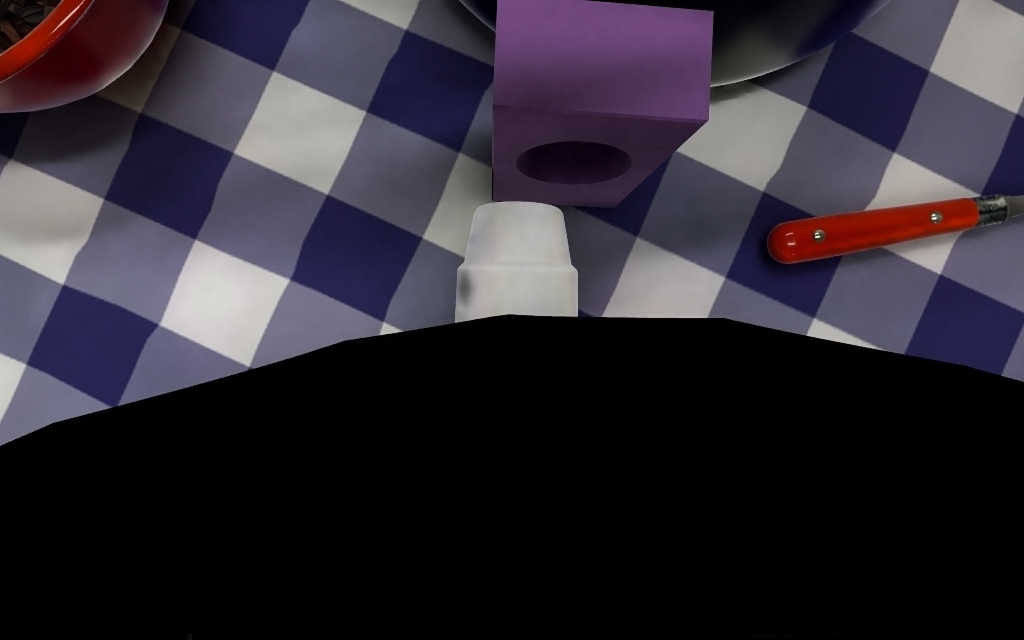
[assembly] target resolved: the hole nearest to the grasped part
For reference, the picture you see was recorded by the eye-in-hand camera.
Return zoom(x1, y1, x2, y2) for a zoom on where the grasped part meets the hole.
zoom(350, 0, 750, 400)
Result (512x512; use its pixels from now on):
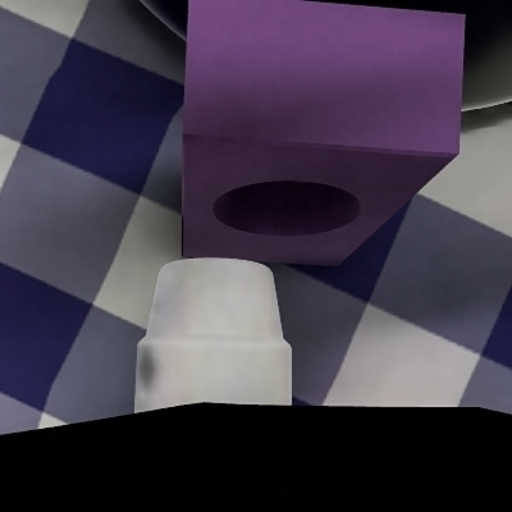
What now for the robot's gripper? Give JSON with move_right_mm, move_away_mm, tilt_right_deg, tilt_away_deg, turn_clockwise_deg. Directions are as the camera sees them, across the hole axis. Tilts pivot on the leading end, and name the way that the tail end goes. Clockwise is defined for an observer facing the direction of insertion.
{"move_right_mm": 17.0, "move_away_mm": 2.0, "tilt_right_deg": -1, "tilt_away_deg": -5, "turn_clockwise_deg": 0}
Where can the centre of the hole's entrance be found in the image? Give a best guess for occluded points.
(285, 212)
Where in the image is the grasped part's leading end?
(216, 265)
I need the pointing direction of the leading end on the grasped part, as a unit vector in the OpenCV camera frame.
[0.02, -1.00, -0.09]
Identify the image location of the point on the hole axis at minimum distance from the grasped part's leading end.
(282, 269)
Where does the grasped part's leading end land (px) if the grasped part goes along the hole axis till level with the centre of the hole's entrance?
(218, 207)
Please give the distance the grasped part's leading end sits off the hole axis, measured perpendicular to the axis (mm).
17
